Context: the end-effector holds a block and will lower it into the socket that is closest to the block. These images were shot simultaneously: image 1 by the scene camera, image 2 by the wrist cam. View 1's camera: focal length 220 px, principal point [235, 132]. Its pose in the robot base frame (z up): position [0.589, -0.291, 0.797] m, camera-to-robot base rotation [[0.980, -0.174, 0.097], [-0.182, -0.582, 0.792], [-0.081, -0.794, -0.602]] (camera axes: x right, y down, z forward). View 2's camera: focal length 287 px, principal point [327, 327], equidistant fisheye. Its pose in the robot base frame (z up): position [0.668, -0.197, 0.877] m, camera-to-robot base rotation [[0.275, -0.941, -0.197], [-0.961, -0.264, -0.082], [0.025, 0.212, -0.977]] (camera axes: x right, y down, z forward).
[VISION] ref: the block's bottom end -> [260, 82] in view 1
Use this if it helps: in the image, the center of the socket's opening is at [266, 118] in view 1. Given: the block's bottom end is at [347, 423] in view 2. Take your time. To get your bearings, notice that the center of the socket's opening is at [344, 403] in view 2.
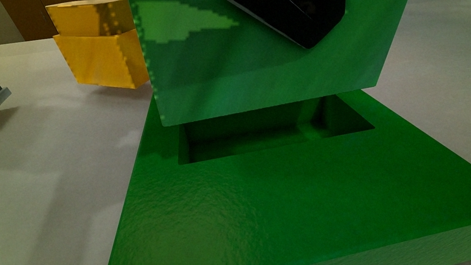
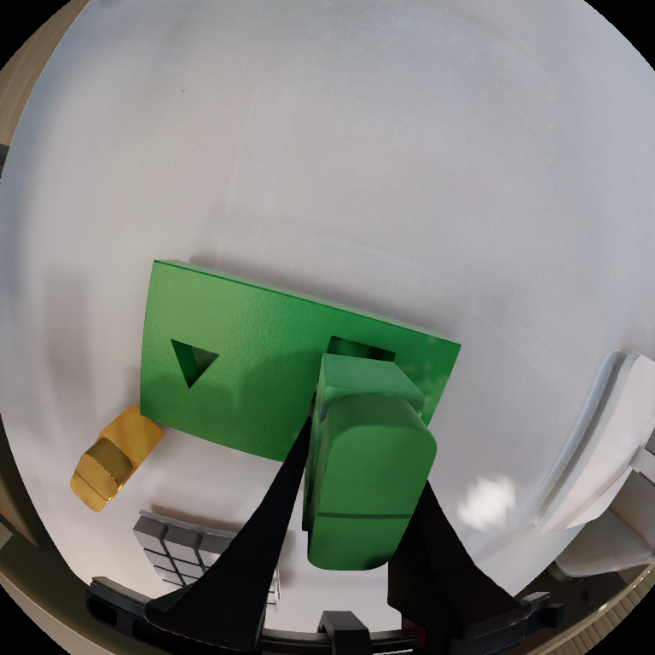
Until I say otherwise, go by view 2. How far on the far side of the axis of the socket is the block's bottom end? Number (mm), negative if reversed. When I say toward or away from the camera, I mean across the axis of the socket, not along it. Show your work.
View 2: leading end at [347, 423], socket at [344, 403]
View 1: leading end at [260, 82], socket at [266, 118]
Let g be the gap along the axis, d the offset away from view 2's camera, and s the offset to the right in view 2
s ≈ -0.4 mm
In view 2 it looks 8.9 mm out along the axis: 0.47 g + 0.88 d = 8.9
In view 1 it looks 11.4 mm out along the axis: 0.83 g - 0.38 d - 0.41 s = 11.4
Solving: g = 14.6 mm, d = 2.3 mm
Answer: 2.3
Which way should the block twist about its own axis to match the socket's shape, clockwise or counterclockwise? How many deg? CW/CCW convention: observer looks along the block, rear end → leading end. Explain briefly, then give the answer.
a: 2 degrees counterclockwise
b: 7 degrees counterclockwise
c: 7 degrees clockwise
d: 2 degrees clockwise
Across its leading end, its midline runs from [312, 419] to [380, 426]
Matched to the socket, that would run from [313, 415] to [379, 430]
So it's rolled about 7° counterclockwise
Answer: c
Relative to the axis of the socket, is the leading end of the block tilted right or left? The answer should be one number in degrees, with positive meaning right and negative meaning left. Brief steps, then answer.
Leading end at [347, 423]
50 mm back along its center line: [362, 500]
If it were straight, that would be at [360, 506]
The difference has a component of 3.0 px right
At about 3.38 px/mm, that's 3.0 / 3.38 = 0.9 mm
Its rear end leans asin(0.9 / 50) = 1° that way, so its leading end points left
Answer: -1
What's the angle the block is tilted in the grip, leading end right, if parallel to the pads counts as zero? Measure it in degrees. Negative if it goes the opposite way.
0
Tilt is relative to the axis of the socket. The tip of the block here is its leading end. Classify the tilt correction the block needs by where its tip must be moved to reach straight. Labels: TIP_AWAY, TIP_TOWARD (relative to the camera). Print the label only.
TIP_TOWARD
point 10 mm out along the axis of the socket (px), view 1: [266, 93]
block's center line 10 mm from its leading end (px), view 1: [261, 50]
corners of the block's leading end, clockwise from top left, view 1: [158, 79], [316, 56], [377, 86], [162, 128]
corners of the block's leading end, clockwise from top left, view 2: [322, 352], [394, 362], [366, 478], [304, 473]
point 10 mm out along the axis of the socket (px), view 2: [346, 413]
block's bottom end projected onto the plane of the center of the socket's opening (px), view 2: [344, 408]
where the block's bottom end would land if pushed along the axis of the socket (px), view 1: [260, 120]
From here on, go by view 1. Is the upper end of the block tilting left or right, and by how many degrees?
Right, 3 degrees
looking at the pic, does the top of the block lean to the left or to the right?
right
